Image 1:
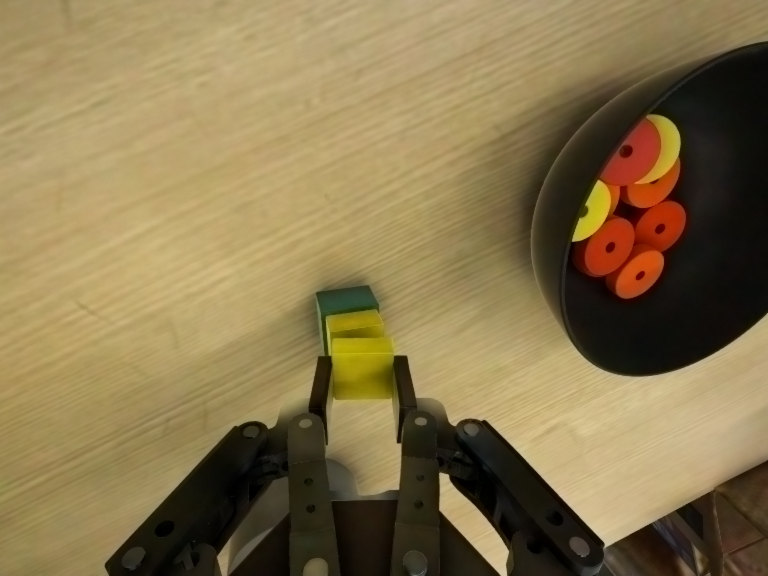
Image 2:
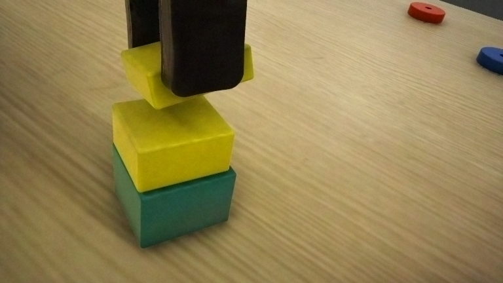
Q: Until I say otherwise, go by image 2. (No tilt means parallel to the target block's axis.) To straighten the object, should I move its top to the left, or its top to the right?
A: Top to the right
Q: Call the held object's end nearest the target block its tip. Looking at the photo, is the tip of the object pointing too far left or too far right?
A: It's pointing too far right.
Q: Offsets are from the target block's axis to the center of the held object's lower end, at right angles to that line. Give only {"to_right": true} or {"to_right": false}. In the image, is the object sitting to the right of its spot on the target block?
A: {"to_right": true}
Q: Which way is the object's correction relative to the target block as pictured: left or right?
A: Left
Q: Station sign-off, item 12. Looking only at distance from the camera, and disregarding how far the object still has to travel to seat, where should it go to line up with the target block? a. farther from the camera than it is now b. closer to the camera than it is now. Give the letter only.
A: b
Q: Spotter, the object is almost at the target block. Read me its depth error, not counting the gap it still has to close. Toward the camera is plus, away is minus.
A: -2 mm
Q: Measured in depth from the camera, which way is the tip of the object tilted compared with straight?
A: Toward the camera
